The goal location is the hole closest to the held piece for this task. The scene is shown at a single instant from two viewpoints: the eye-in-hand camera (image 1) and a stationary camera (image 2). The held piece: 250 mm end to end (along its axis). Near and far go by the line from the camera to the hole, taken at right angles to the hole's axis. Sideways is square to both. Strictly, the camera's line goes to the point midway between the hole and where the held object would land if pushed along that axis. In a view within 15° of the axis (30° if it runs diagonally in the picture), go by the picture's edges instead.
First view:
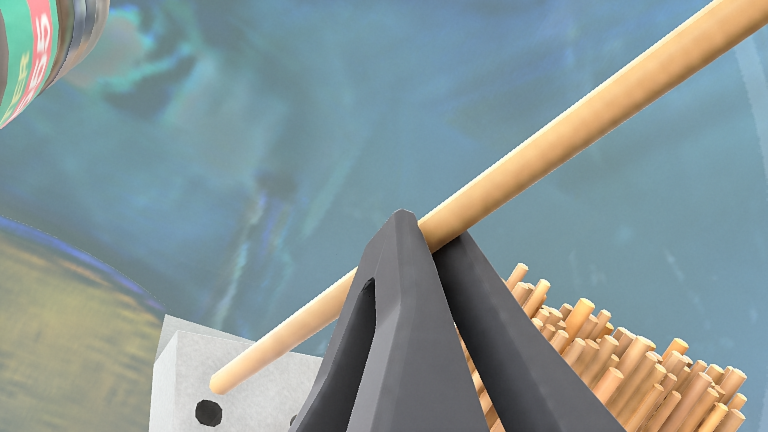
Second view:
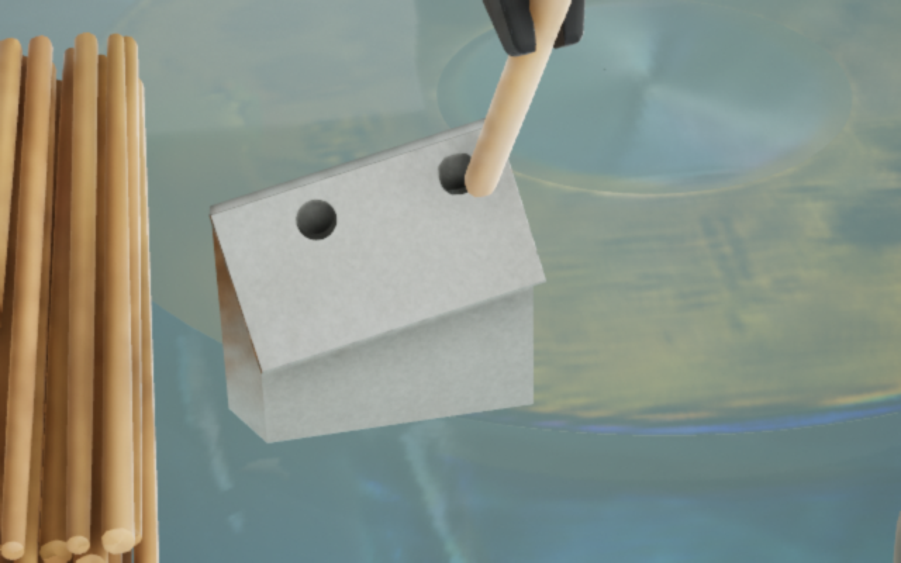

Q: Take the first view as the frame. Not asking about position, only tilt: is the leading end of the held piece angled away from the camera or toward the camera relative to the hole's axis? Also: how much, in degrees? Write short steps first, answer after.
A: Leading end at (219, 384)
50 mm back along its center line: (273, 345)
If it were straight, that would be at (286, 302)
The difference has a component of 36.9 px toward the camera
At about 2.7 px/mm, that's 36.9 / 2.7 = 13.7 mm
Its tail end leans asin(13.7 / 50) = 16° that way, so its leading end points away from the camera
So: Away, 16°

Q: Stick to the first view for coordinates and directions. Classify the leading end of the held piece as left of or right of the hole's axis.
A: Left
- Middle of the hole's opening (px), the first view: (208, 413)
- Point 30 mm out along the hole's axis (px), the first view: (244, 370)
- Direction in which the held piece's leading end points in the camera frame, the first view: [-0.46, 0.38, 0.80]
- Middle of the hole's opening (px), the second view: (458, 174)
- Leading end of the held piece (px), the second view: (479, 182)
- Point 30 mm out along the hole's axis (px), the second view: (471, 184)
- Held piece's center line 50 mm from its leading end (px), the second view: (499, 130)
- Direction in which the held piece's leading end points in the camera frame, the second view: [-0.07, 0.17, 0.98]
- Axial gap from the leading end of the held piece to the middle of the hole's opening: 16.5 mm
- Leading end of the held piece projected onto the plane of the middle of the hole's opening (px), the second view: (472, 177)
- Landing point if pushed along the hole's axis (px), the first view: (201, 407)
